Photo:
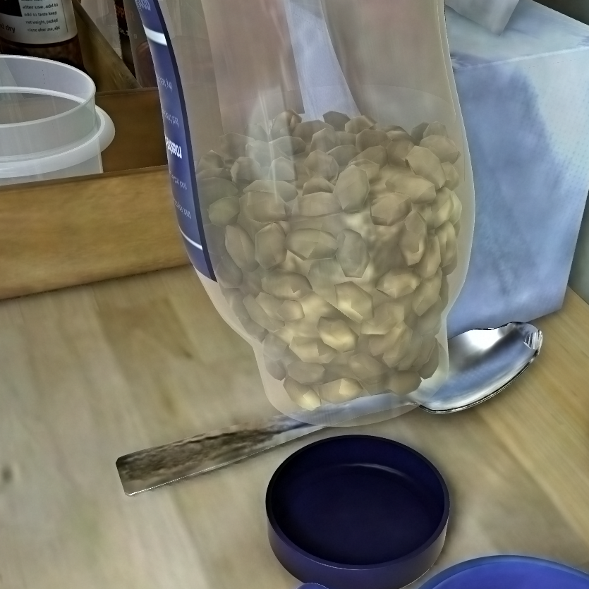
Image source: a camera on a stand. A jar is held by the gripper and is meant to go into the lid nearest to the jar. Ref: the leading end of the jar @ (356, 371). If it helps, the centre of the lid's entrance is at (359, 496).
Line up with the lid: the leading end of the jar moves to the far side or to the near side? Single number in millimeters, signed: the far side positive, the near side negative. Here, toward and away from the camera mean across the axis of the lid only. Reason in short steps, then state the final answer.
Lower end at (356, 371), lid at (359, 496)
Gap along the axis ≈ 48.1 mm
Pushed straight in, it lands at (353, 473)
Its miss has a component of 23.2 px to the far side
Scale that way ≈ 1.99 px/mm
Offset = 23.2 / 1.99 = 11.7 mm
So: -11.7

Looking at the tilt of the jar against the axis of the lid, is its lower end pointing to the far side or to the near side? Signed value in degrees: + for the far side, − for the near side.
-6

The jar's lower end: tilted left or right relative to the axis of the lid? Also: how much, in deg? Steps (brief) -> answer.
Lower end at (356, 371)
50 mm back along its center line: (334, 227)
If it were straight, that would be at (361, 235)
The difference has a component of 27.9 px left
At about 3.48 px/mm, that's 27.9 / 3.48 = 8.0 mm
Its top leans asin(8.0 / 50) = 9° that way, so its lower end points right
So: 9° right
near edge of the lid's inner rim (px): (356, 565)
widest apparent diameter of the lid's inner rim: 173 px
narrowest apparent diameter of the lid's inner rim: 127 px
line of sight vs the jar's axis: 58°
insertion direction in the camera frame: [-0.10, 0.72, 0.69]
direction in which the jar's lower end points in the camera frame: [0.06, 0.78, 0.62]
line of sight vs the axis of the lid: 43°
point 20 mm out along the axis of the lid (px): (361, 457)
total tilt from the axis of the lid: 11°
